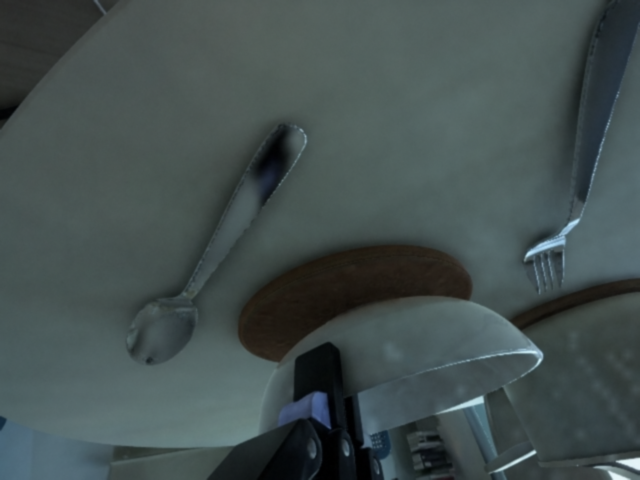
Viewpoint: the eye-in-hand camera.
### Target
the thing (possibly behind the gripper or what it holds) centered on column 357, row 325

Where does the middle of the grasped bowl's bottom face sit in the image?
x=369, y=329

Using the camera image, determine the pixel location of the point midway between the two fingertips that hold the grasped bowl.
x=325, y=358

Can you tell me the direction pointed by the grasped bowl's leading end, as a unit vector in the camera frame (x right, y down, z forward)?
[-0.22, -0.74, 0.64]

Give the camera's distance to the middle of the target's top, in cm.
24.8 cm

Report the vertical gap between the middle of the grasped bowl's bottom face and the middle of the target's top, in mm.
8.6 mm

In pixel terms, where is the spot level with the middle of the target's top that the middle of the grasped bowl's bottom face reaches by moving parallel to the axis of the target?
x=366, y=318

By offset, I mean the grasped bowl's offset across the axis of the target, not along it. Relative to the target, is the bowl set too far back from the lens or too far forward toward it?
Too far forward toward the lens, 9.7 mm.

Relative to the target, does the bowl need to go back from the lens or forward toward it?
Back from the lens, 9.7 mm.

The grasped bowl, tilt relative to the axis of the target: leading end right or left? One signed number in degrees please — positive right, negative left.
-4

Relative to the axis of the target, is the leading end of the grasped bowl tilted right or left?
left
